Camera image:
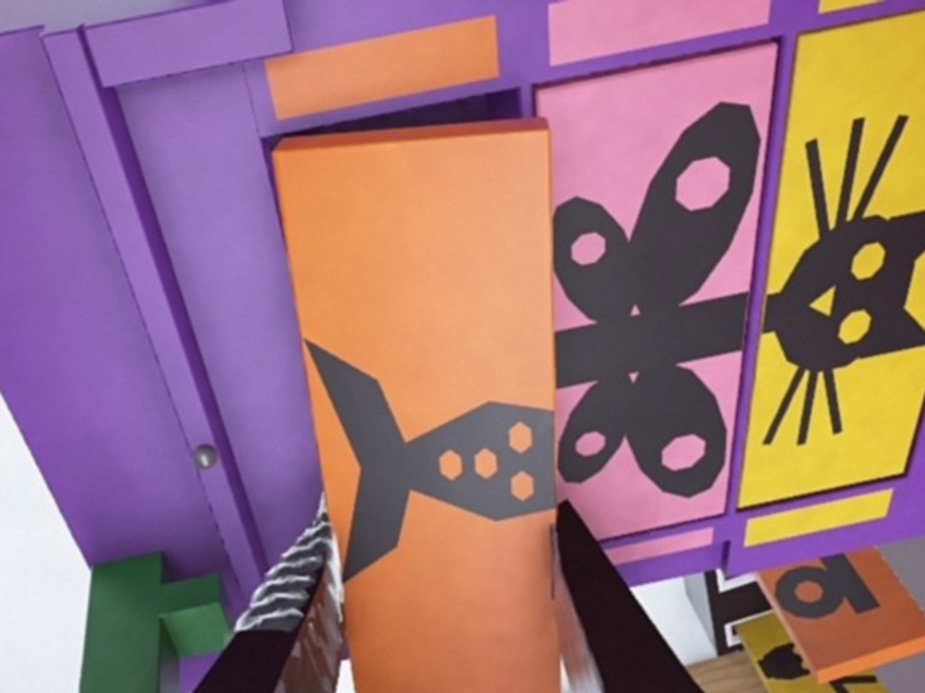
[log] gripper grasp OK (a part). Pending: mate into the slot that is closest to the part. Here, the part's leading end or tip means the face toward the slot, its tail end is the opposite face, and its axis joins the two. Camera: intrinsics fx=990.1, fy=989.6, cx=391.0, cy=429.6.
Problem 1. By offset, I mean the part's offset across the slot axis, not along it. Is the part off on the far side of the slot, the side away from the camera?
No
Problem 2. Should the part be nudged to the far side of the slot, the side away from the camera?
Yes
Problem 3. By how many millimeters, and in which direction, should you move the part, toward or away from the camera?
3.2 mm away from the camera
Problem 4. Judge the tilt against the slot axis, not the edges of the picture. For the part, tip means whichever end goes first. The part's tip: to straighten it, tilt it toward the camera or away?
Toward, by 13°.
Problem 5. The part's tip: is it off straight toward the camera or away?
Away, by 13°.
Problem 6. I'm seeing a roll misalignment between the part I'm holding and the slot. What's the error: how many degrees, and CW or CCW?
3° CW
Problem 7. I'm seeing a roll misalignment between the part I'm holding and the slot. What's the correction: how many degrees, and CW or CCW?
3° CCW
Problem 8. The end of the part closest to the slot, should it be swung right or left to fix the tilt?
It should be swung left.
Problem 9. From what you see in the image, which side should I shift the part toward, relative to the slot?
The right
